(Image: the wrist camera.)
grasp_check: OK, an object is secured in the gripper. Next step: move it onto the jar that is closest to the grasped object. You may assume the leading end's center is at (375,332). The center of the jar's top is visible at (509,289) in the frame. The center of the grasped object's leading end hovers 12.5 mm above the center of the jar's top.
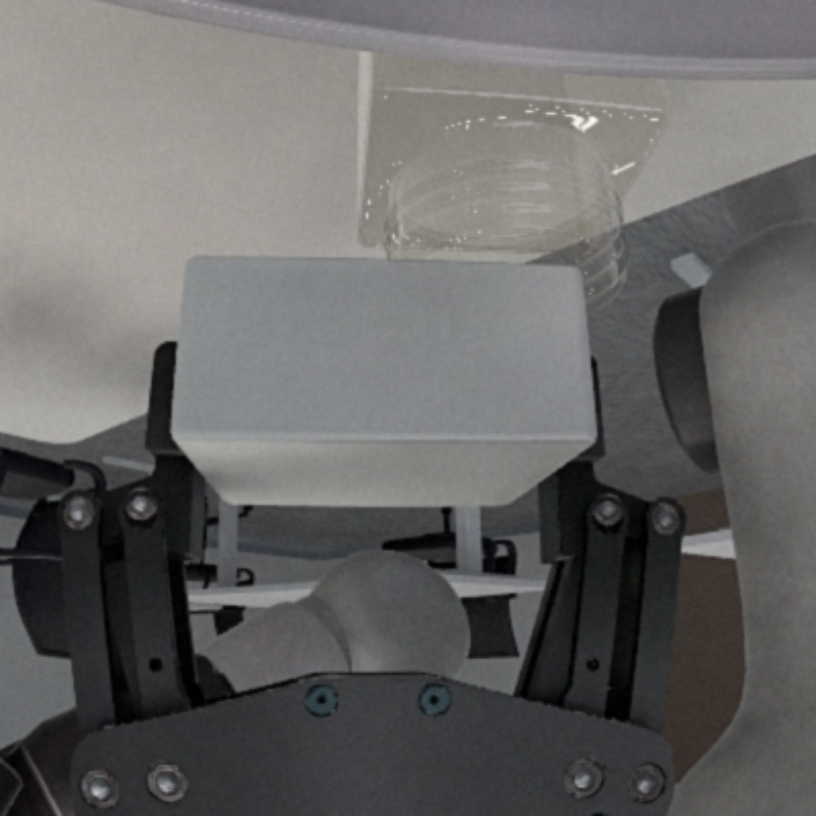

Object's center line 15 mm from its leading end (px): (375,416)
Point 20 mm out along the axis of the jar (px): (517,388)
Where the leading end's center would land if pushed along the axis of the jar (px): (375,268)

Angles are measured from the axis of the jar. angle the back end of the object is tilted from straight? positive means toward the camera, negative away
-2°

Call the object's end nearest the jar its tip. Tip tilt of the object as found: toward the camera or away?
As found, the tip is tilted 2° toward the camera.

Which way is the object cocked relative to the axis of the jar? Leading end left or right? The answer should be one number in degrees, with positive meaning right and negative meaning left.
0

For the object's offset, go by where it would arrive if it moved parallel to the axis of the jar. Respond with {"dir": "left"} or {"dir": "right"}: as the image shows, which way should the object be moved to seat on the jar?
{"dir": "right"}

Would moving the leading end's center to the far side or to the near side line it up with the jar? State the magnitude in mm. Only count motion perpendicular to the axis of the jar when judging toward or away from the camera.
11.3 mm to the far side

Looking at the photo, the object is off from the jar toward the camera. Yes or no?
Yes
